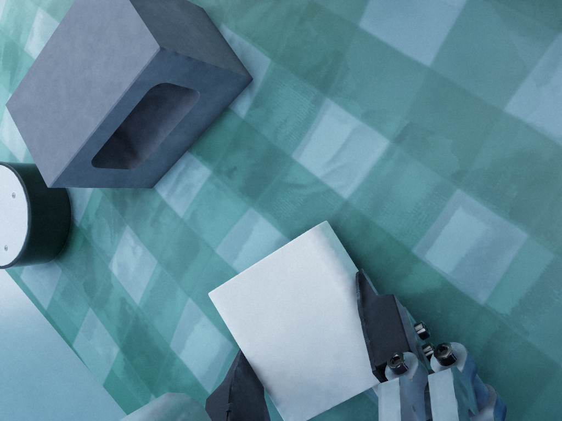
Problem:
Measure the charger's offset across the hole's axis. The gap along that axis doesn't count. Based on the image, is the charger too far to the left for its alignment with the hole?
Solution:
No

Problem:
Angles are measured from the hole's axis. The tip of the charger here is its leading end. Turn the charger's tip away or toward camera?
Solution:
away

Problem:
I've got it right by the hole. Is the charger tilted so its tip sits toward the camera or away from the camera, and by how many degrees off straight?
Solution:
Tip toward the camera, 12.1°

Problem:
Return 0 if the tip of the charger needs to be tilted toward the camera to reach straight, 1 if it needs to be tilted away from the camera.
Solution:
1
